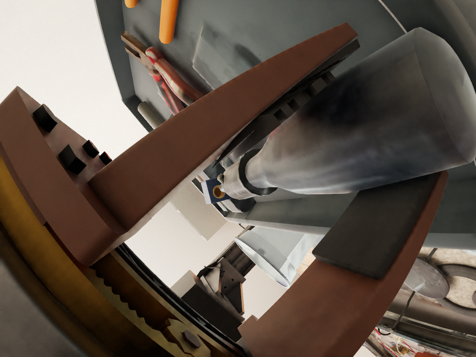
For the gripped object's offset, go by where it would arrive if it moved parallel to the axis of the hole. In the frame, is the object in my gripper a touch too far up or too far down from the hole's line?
up

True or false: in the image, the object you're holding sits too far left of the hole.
False

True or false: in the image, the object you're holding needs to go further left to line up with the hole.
True
